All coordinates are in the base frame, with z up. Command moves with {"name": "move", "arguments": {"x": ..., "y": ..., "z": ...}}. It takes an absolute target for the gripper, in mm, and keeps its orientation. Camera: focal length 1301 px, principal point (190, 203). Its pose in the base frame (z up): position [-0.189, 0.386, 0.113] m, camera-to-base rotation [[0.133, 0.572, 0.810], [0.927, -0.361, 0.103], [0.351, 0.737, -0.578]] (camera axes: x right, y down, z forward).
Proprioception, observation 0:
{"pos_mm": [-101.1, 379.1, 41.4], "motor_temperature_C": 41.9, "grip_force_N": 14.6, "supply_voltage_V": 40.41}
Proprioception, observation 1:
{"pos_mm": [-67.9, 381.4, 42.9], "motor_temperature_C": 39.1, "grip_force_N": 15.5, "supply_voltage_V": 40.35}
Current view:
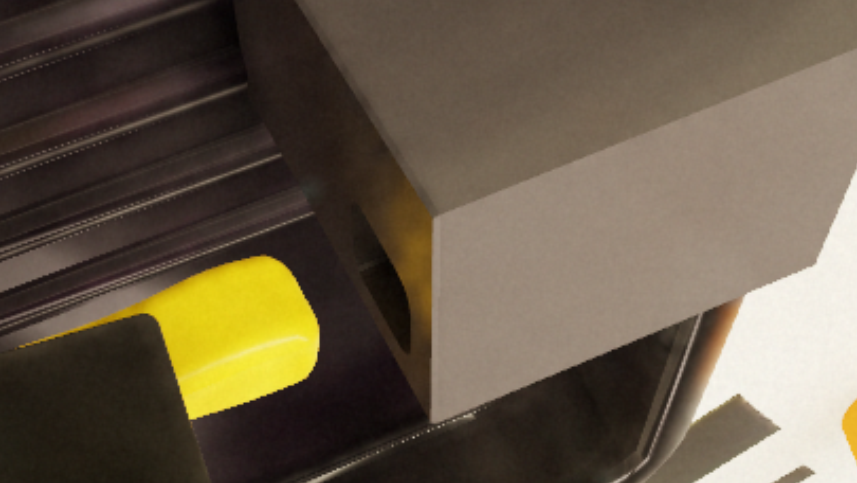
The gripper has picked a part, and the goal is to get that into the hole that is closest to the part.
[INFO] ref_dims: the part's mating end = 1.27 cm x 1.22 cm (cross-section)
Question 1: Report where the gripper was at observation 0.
[-101.1, 379.1, 41.4]
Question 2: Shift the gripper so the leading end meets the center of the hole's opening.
{"name": "move", "arguments": {"x": -70.3, "y": 389.7, "z": 44.2}}
